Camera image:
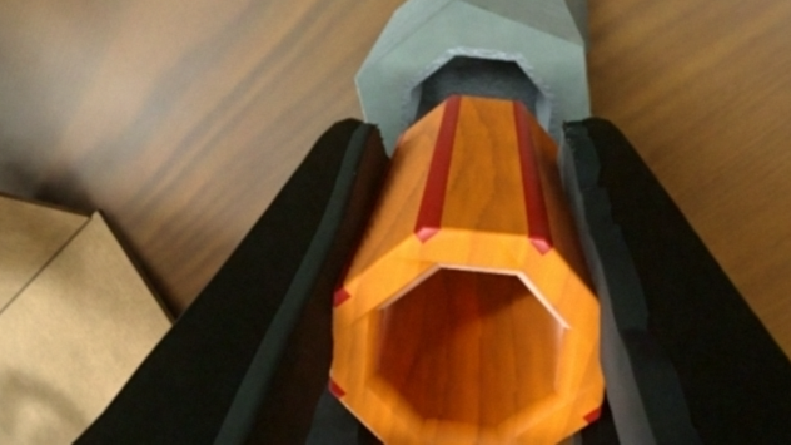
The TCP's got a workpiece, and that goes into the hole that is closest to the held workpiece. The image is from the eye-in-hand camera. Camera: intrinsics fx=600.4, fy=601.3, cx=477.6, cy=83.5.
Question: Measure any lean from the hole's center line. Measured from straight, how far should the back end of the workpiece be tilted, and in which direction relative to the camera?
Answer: 6°, away from the camera
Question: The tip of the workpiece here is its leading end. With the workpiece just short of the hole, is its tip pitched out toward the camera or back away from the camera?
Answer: Back away from the camera
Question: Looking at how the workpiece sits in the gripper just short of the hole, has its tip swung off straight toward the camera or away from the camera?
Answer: Its tip has swung 6° away from the camera.
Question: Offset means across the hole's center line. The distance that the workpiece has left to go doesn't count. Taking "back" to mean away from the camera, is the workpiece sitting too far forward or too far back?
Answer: too far forward
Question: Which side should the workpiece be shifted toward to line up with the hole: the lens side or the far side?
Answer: the far side
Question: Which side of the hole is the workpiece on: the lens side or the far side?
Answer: the lens side
